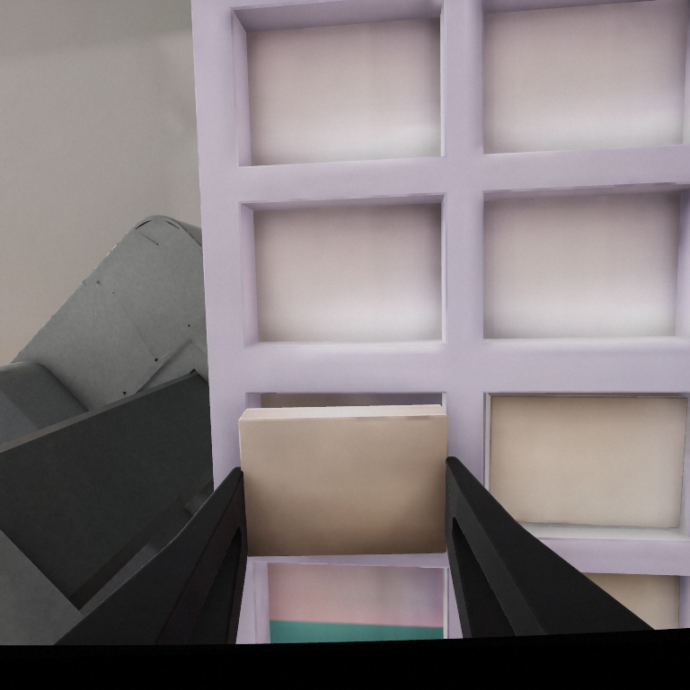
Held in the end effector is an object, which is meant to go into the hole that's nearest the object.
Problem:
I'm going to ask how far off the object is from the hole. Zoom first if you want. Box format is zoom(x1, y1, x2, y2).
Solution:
zoom(160, 280, 530, 650)
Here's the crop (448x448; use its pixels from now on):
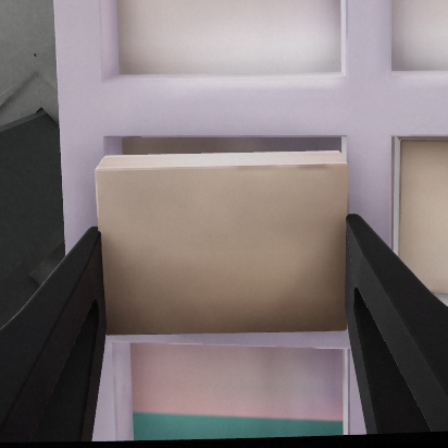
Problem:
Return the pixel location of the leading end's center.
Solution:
(223, 232)
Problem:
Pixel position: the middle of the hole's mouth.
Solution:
(225, 223)
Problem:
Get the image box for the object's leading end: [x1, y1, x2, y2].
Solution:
[103, 150, 340, 311]
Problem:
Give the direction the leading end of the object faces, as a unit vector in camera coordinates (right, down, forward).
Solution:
[0.01, -0.17, 0.99]
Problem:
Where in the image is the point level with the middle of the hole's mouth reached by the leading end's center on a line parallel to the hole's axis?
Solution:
(226, 224)
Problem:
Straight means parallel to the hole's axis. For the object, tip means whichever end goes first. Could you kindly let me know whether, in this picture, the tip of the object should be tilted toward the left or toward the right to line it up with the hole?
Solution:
The tip should be tilted toward the right.
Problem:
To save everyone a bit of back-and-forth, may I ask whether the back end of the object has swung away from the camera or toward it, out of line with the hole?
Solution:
Away
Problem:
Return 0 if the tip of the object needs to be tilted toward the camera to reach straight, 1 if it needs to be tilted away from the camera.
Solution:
1
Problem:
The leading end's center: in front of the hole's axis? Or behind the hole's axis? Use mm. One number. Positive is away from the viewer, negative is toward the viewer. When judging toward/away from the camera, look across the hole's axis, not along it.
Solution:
0.3
